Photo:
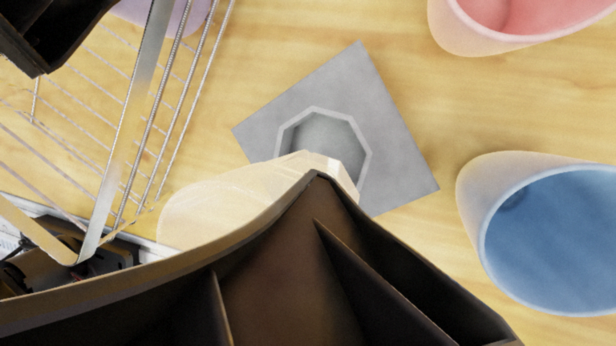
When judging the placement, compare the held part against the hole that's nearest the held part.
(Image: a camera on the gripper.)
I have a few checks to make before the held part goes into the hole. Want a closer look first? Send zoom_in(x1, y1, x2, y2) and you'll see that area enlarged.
zoom_in(210, 60, 420, 270)
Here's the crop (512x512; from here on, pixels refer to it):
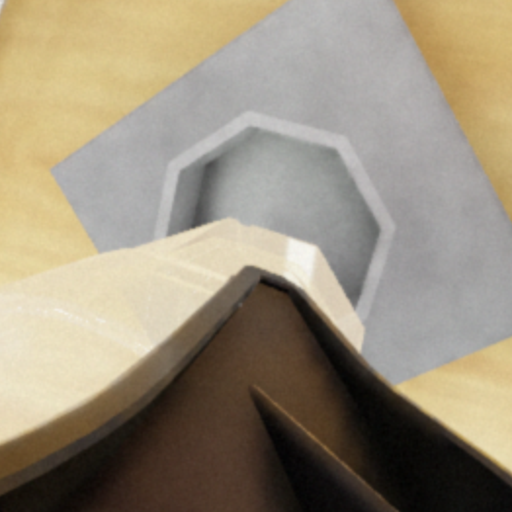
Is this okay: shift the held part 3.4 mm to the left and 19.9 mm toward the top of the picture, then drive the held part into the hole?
Not yet. Tilt the held part's back end 4.6 degrees to the right and 3.8 degrees toward the top of the picture, pivoting on its leading end. Then make that move, and guide it straight in.
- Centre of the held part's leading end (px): (249, 330)
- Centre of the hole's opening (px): (266, 240)
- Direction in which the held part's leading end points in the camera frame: [0.35, -0.30, 0.89]
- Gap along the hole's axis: 33.7 mm
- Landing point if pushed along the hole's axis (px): (275, 298)
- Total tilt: 6.0 degrees
